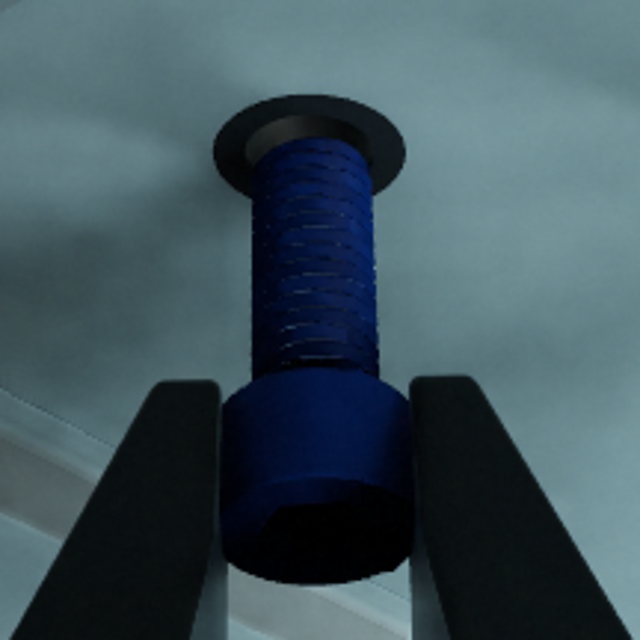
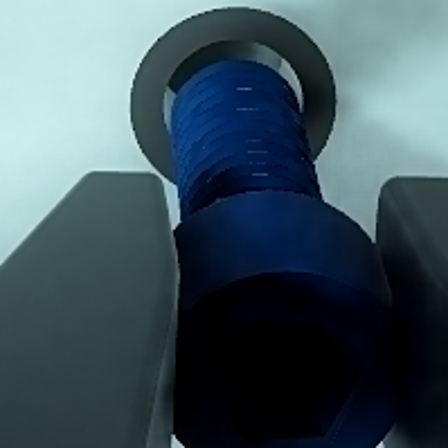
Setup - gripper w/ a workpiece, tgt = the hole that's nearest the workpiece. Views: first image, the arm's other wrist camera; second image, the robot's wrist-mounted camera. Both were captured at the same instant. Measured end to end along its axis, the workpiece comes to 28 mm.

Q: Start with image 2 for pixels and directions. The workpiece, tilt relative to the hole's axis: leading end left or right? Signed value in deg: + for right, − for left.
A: 2

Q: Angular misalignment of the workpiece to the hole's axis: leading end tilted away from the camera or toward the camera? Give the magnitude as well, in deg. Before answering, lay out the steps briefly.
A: Leading end at (233, 113)
20 mm back along its center line: (266, 288)
If it were straight, that would be at (270, 261)
The difference has a component of 25.9 px away from the camera
At about 17.17 px/mm, that's 25.9 / 17.17 = 1.5 mm
Its back end leans asin(1.5 / 20) = 4° that way, so its leading end points toward the camera
Answer: Toward, 4 degrees
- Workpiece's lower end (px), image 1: (311, 177)
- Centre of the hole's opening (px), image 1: (309, 155)
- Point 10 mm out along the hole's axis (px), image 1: (310, 276)
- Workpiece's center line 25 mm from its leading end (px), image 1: (317, 488)
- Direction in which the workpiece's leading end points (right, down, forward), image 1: [-0.07, -0.80, 0.60]
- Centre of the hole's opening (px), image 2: (233, 105)
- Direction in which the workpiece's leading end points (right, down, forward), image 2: [0.00, -0.33, 0.94]
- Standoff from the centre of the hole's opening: 1.7 mm
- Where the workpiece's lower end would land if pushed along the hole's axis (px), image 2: (231, 102)
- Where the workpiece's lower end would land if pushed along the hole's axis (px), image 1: (311, 156)

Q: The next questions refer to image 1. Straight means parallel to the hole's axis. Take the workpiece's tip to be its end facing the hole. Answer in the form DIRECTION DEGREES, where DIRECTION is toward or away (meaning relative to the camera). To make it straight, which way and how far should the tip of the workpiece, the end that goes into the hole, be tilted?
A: toward 5

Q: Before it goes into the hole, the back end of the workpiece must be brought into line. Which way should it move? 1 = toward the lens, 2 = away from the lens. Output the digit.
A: 2
